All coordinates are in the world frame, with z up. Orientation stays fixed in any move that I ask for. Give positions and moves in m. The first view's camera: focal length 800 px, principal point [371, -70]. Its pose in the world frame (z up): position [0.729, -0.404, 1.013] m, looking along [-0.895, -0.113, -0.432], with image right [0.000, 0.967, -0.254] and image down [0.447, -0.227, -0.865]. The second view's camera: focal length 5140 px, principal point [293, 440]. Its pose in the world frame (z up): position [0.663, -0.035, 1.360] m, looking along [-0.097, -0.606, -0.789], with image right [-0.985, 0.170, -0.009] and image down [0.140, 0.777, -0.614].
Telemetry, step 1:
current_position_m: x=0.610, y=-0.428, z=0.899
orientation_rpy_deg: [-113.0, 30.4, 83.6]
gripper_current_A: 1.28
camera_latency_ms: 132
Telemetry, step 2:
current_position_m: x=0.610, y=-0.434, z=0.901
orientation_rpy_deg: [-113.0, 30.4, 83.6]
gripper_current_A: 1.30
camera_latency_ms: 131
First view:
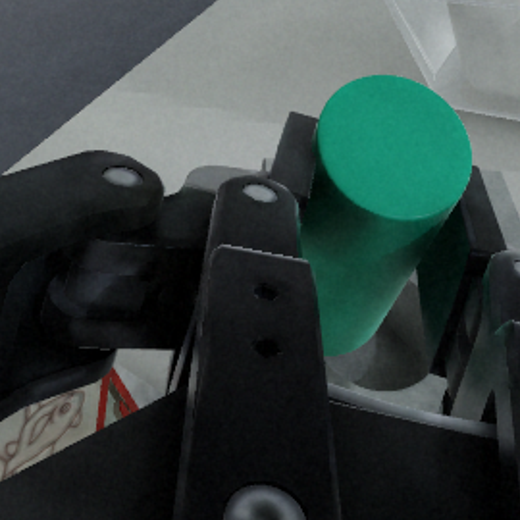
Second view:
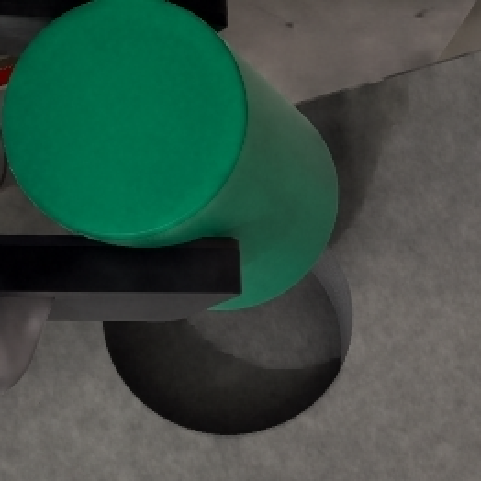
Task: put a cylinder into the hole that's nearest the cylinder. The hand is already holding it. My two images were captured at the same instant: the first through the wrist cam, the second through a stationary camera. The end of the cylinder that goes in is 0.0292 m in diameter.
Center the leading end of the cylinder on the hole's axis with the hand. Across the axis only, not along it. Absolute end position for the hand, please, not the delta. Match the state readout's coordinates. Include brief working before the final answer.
Now at x=0.610, y=-0.434, z=0.901
Move by x=0.001, y=0.012, z=-0.006
x: 0.610 + 0.001 = 0.611
y: -0.434 + 0.012 = -0.422
z: 0.901 - 0.006 = 0.895
=> x=0.611, y=-0.422, z=0.895
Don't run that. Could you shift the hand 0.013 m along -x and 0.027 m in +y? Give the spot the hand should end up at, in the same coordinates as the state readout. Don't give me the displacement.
x=0.597, y=-0.407, z=0.901
